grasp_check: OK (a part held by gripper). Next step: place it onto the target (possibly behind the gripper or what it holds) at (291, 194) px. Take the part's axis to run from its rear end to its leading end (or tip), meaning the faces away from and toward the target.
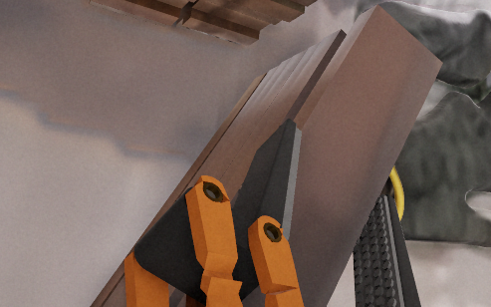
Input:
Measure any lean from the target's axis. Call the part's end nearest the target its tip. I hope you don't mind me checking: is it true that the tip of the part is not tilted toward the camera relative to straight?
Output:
Yes
